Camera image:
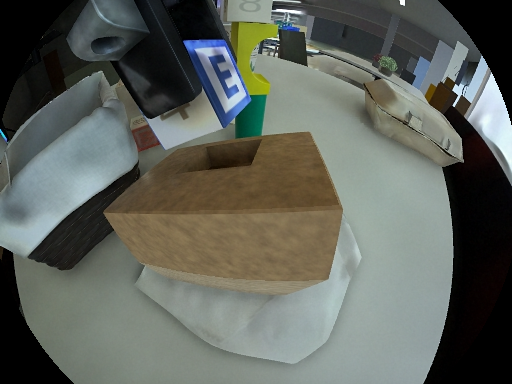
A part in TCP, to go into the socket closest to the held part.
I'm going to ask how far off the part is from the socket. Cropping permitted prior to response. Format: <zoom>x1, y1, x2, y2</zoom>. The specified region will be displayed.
<zoom>130, 60, 290, 220</zoom>
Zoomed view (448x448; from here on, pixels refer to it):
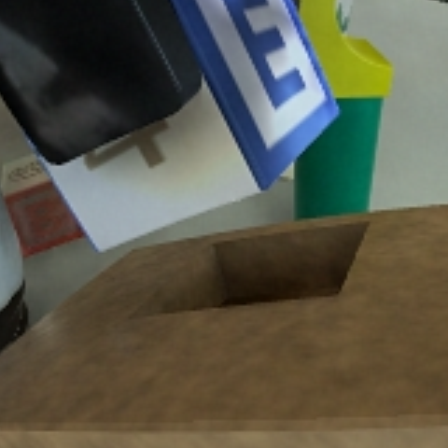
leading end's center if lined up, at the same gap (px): (236, 171)
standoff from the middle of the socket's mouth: 15 mm
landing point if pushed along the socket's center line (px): (245, 268)
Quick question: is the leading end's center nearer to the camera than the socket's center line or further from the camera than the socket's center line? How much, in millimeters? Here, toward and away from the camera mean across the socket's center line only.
nearer, 1 mm
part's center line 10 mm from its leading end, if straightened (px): (206, 110)
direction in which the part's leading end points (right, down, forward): [0.36, 0.72, 0.60]
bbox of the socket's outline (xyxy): [126, 221, 370, 319]
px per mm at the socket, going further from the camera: 1.9
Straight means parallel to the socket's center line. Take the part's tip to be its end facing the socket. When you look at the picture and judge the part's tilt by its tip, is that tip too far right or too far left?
The tip is too far right.
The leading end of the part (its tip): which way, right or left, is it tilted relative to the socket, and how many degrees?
Right, 13°
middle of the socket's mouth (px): (259, 262)
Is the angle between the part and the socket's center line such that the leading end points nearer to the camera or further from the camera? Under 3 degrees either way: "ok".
further
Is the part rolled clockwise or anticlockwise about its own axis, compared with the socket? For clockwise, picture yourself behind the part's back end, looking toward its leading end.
clockwise
